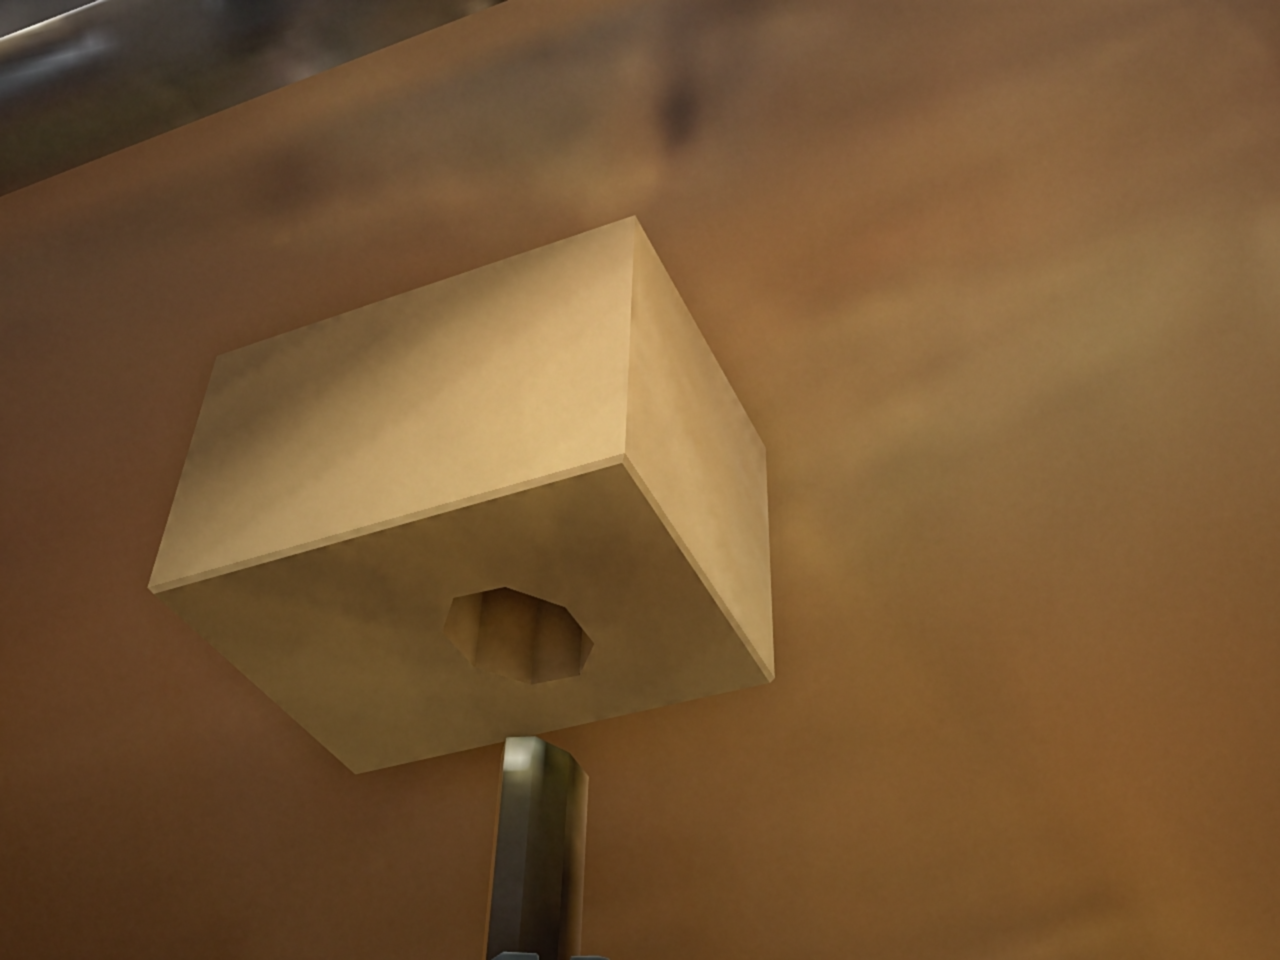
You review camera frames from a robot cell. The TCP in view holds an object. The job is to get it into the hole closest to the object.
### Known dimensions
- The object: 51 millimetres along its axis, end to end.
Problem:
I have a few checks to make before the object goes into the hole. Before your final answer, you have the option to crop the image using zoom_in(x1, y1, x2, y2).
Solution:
zoom_in(210, 380, 790, 960)
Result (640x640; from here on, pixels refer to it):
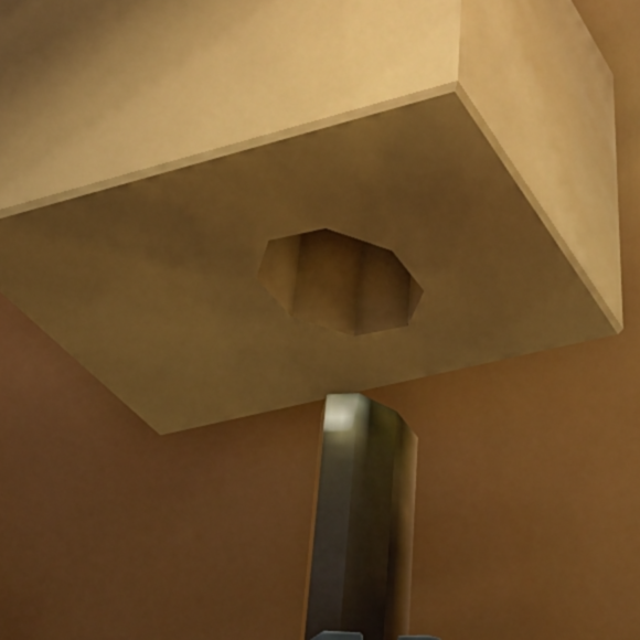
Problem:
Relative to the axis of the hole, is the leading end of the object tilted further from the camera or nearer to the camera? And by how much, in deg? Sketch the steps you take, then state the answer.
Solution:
If it were straight, the object would be seen about 59° from end-on
It's seen about 58° from end-on
Its rear end leans 59 - 58 = 1° nearer to the camera, so its leading end points further from the camera
Answer: 1° further
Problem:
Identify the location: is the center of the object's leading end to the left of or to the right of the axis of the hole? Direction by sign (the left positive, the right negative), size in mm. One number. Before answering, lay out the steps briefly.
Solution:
Leading end at [370, 419], hole at [340, 284]
Gap along the axis ≈ 12.3 mm
Pushed straight in, it lands at [380, 287]
Its miss has a component of 39.9 px to the right
Scale that way ≈ 12.29 px/mm
Offset = 39.9 / 12.29 = 3.2 mm
Answer: -3.2
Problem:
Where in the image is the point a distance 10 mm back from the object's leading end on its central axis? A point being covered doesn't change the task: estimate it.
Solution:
[361, 537]
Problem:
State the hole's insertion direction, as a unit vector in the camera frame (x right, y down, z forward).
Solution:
[0.03, -0.75, 0.66]
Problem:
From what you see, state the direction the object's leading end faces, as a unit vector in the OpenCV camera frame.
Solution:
[0.02, -0.74, 0.68]
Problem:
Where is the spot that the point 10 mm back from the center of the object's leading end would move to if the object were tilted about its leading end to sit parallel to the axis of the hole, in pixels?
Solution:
[360, 539]
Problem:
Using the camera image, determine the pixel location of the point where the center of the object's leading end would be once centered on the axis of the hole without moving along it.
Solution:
[327, 416]
